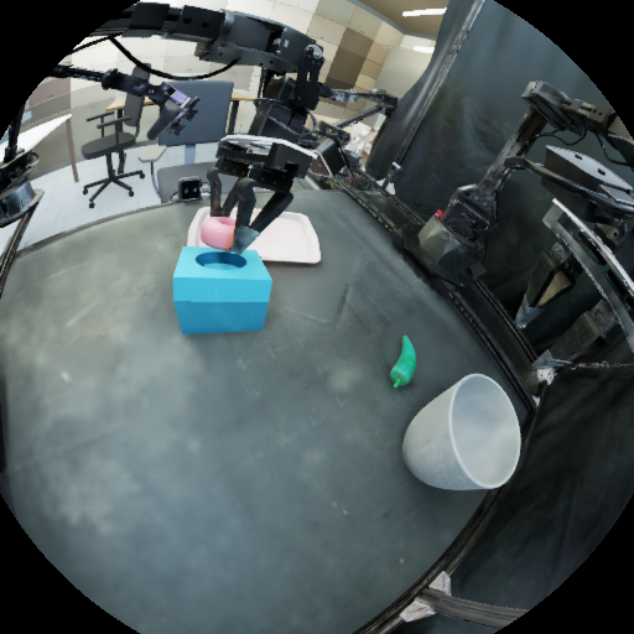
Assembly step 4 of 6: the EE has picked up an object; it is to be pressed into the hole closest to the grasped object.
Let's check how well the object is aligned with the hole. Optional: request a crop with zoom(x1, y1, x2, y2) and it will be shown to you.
zoom(150, 170, 280, 300)
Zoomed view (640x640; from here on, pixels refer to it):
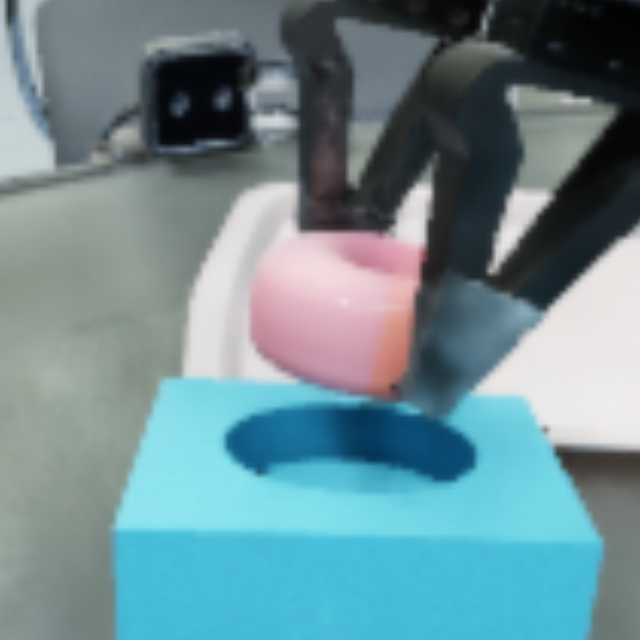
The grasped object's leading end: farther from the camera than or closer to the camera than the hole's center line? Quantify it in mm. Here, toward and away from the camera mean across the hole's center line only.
Unclear from this view: probably between 5 mm closer and 13 mm farther. I'd look again from closer, or from another side.
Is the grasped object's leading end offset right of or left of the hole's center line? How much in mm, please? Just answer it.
1 mm right
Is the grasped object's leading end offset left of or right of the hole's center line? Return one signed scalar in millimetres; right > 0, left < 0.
1
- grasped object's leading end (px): (362, 364)
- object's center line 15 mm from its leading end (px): (376, 304)
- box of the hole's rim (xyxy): [223, 403, 477, 493]
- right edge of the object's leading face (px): (468, 384)
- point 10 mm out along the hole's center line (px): (355, 404)
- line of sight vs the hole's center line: 70.3°
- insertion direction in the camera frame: [-0.24, 0.84, 0.48]
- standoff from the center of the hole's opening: 20 mm
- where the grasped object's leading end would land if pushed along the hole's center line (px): (354, 444)
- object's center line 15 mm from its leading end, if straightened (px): (369, 302)
